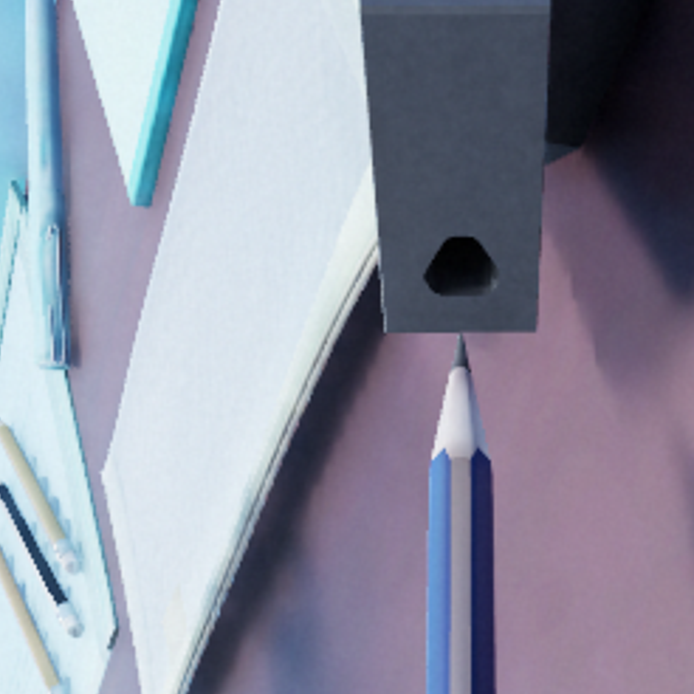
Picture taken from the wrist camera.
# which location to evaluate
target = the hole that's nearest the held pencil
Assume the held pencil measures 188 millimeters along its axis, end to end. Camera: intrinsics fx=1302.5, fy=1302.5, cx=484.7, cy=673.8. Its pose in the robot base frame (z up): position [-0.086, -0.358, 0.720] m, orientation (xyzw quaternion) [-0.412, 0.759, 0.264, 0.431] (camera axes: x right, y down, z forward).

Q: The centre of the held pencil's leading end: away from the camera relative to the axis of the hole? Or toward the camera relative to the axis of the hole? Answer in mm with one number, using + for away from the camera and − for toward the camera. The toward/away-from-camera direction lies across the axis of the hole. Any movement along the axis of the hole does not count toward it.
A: +4.7

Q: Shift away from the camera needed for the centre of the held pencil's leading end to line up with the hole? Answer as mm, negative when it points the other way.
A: -4.7

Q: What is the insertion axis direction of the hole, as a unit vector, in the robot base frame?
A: [0.95, 0.00, -0.31]

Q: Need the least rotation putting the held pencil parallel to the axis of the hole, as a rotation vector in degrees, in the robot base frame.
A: [2, 3, 7]

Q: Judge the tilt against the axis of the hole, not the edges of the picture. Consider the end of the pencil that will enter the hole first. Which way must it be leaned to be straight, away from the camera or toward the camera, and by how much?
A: Away from the camera, 8°

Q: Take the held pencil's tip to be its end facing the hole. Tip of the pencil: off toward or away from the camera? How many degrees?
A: Toward, 8°

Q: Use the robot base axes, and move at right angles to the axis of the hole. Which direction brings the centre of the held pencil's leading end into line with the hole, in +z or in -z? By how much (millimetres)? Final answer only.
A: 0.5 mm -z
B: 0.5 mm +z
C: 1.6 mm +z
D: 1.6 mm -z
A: C
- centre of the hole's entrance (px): (462, 269)
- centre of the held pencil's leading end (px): (460, 334)
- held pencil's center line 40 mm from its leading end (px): (460, 627)
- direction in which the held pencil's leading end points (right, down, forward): [-0.01, -0.89, 0.45]
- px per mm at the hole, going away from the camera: 6.9
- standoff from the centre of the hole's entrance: 6.1 mm
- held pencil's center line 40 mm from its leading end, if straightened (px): (459, 599)
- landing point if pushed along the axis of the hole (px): (460, 301)
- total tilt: 8 degrees
